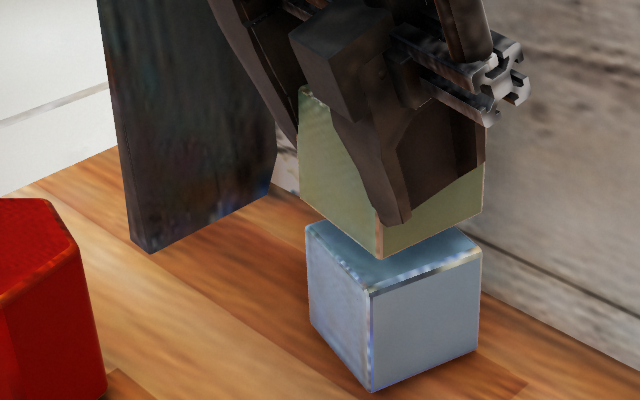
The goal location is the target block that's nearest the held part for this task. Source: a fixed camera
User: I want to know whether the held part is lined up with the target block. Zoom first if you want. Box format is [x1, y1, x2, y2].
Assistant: [230, 30, 570, 370]
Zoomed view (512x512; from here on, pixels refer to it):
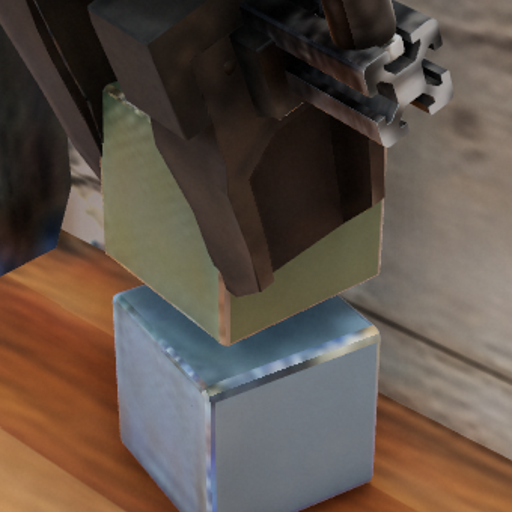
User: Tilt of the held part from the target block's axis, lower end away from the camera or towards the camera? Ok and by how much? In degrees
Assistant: Away, 1°
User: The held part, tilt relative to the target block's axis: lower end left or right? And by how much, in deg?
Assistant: 0°
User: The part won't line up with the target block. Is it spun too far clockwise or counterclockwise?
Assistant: It's spun 7° too far counterclockwise.
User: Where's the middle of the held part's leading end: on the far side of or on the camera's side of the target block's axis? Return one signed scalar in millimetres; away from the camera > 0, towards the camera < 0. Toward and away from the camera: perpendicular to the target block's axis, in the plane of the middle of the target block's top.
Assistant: 4.1
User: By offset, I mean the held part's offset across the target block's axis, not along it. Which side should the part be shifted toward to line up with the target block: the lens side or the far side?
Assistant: the lens side
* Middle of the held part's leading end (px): (241, 264)
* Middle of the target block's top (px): (243, 309)
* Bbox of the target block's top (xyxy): [108, 236, 384, 395]
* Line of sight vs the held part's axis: 56°
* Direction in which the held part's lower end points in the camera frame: [0.04, 0.83, 0.55]
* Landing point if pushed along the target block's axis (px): (241, 294)
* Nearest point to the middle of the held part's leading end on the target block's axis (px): (243, 280)
